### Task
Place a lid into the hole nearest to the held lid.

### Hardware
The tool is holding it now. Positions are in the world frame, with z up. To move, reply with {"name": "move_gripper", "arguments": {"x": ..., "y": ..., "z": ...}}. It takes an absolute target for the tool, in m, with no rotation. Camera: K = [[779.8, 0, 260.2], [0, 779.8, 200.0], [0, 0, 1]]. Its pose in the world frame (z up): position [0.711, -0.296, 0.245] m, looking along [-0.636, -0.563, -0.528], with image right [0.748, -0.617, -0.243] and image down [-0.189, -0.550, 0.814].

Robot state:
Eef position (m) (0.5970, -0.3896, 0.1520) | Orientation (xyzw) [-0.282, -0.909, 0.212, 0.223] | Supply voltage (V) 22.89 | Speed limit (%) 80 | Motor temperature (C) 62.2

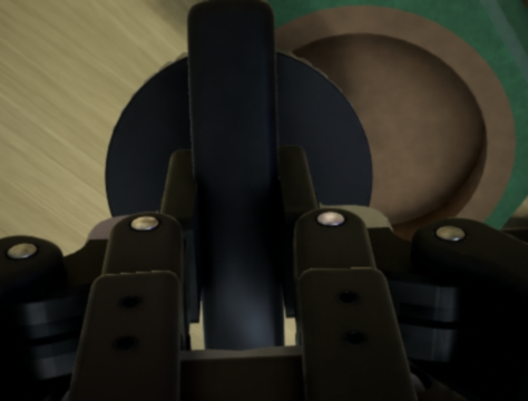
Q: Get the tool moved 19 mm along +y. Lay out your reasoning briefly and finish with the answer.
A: Now at (0.5970, -0.3896, 0.1520)
Move by (0.0000, 0.0190, 0.0000)
x: 0.5970 + 0.0000 = 0.5970
y: -0.3896 + 0.0190 = -0.3706
z: 0.1520 + 0.0000 = 0.1520
Answer: {"name": "move_gripper", "arguments": {"x": 0.5970, "y": -0.3706, "z": 0.1520}}
